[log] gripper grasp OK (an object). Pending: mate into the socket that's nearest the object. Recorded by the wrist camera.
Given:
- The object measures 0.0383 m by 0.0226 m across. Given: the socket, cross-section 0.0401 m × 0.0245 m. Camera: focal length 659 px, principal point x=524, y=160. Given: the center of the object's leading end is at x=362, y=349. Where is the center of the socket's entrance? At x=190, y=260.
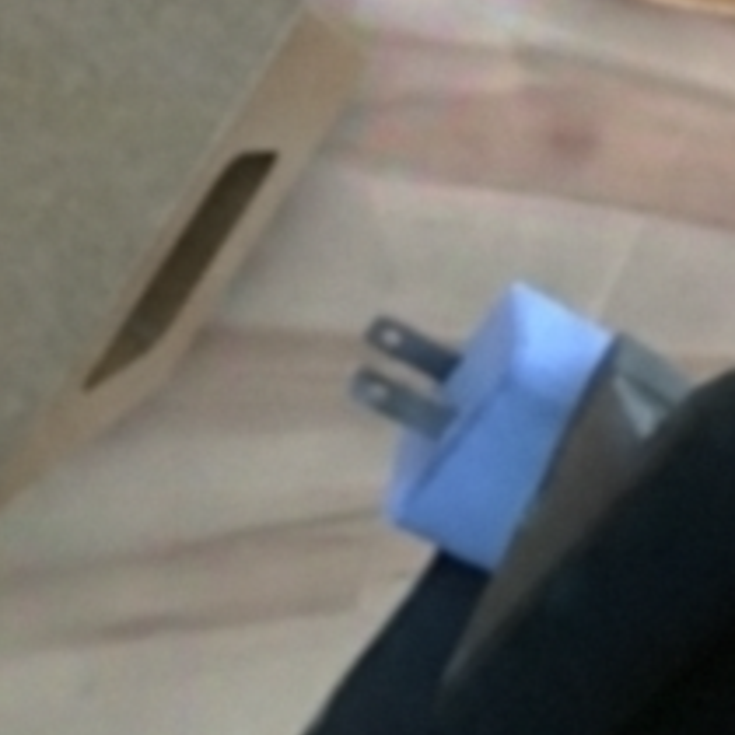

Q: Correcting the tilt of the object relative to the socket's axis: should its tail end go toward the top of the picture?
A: no
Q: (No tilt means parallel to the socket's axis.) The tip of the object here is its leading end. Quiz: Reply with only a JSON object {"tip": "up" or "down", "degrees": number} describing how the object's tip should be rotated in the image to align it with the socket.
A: {"tip": "up", "degrees": 3}
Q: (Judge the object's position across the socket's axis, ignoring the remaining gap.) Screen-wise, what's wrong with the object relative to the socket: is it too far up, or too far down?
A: It's too far up on the screen.
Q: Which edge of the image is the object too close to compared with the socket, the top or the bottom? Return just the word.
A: top
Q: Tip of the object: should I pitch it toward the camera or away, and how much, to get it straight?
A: Away, 8°
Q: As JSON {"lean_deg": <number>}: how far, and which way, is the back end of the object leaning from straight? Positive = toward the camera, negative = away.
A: {"lean_deg": -8}
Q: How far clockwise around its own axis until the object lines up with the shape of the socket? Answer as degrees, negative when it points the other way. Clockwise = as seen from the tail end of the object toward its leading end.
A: 17
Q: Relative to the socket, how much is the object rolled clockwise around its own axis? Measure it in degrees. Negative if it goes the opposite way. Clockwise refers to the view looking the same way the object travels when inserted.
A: -17
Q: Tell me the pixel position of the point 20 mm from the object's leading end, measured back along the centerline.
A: x=472, y=407
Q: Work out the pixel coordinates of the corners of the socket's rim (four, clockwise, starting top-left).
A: x=233, y=151, x=285, y=149, x=157, y=347, x=69, y=403
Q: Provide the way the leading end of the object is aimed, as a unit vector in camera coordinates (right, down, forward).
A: [-0.82, -0.52, -0.23]
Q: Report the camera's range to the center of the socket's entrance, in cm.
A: 11.4 cm
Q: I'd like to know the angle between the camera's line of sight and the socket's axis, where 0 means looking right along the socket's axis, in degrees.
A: 76
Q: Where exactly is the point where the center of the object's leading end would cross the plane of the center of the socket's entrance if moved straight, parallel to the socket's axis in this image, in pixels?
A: x=193, y=248
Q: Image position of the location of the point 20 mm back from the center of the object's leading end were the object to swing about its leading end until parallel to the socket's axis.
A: x=473, y=415
